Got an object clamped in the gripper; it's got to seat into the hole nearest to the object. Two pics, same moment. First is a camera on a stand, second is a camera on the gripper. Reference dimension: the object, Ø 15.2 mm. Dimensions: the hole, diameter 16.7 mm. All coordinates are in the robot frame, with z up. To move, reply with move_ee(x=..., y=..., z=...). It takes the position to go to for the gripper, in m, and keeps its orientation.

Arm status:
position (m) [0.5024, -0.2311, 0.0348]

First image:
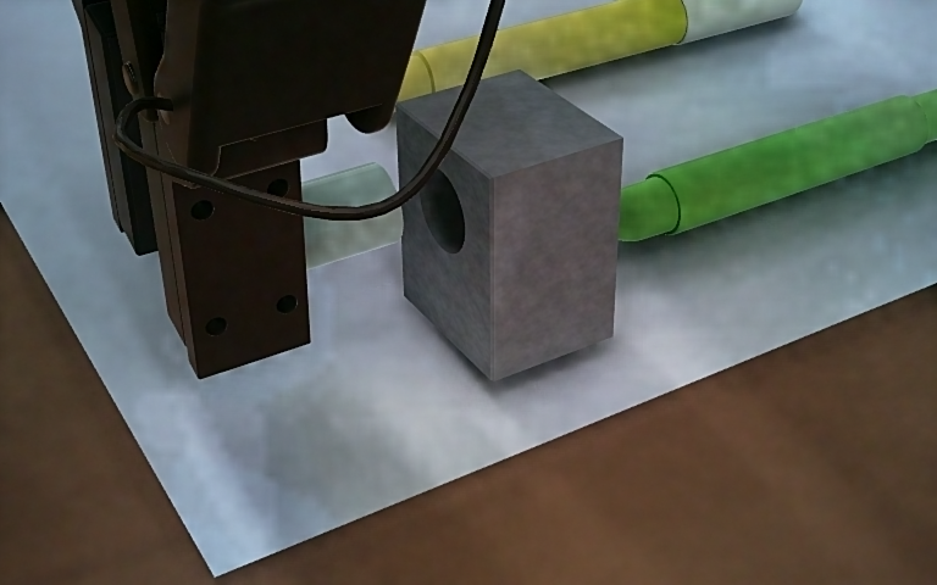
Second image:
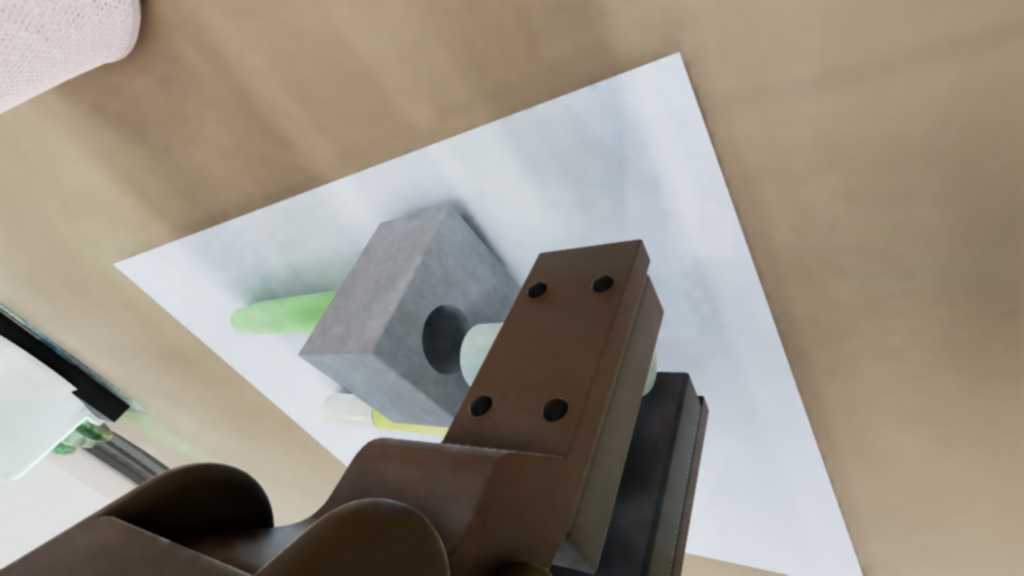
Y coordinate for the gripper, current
-0.2311
